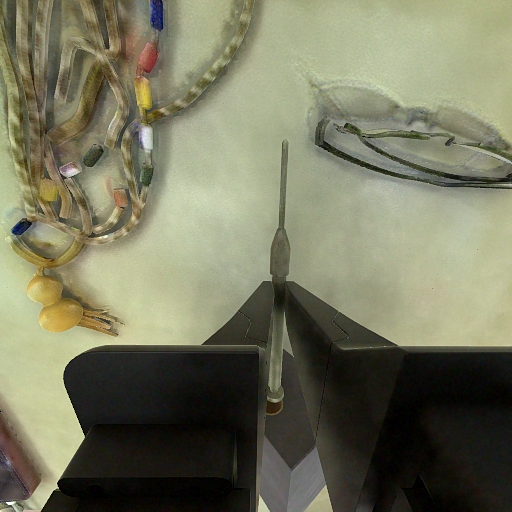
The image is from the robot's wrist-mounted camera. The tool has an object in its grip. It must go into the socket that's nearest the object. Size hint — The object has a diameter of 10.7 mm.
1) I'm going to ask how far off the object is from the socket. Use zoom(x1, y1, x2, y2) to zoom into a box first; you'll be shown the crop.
zoom(220, 330, 340, 450)
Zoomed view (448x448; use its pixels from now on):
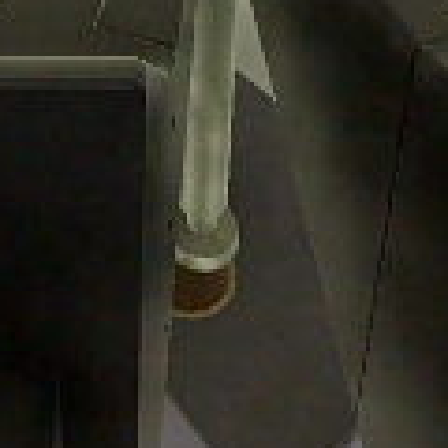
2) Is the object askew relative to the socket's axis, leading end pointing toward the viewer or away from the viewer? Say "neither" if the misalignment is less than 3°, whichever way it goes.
neither
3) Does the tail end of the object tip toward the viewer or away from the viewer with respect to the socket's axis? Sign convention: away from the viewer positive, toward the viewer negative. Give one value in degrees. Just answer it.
0
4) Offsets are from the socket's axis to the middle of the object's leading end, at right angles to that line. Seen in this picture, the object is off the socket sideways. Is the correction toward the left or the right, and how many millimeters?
Toward the left, 2 mm
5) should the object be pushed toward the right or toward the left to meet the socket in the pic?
toward the left
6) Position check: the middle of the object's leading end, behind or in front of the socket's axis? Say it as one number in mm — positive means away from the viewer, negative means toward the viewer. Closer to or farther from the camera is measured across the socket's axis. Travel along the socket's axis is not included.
-2
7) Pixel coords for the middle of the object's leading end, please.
(200, 246)
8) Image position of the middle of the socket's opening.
(187, 271)
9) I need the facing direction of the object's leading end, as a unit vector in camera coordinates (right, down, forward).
[-0.01, 0.95, 0.32]
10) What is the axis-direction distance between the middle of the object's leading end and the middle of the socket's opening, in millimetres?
8
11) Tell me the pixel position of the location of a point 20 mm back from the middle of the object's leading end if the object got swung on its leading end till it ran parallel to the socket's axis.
(207, 133)
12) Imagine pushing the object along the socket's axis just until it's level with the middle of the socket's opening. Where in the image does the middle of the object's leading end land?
(197, 288)
